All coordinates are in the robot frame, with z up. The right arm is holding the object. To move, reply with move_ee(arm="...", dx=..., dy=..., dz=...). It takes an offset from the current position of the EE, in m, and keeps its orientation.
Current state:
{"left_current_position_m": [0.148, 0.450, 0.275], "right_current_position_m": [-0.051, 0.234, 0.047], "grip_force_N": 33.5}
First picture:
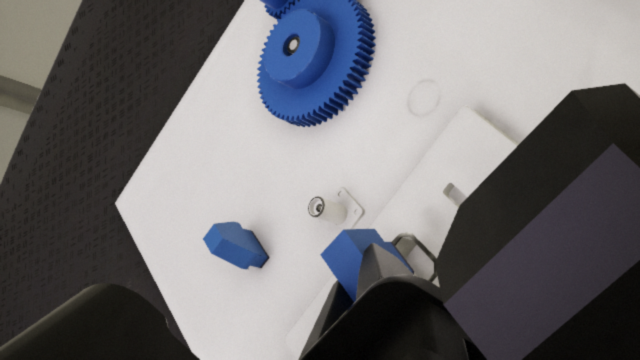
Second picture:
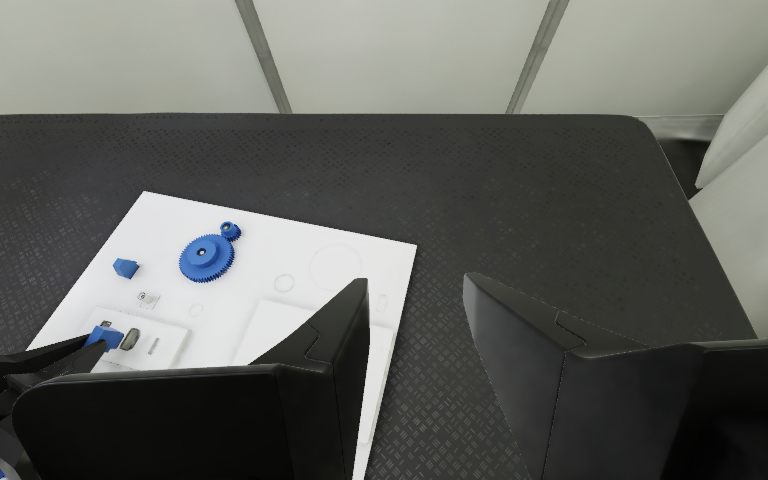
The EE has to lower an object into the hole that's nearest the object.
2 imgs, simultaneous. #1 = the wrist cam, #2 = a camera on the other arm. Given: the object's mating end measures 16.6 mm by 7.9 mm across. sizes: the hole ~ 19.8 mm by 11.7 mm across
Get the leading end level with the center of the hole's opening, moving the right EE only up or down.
move_ee(arm="right", dx=0.000, dy=0.000, dz=-0.016)

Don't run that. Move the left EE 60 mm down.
move_ee(arm="left", dx=0.000, dy=0.000, dz=-0.060)
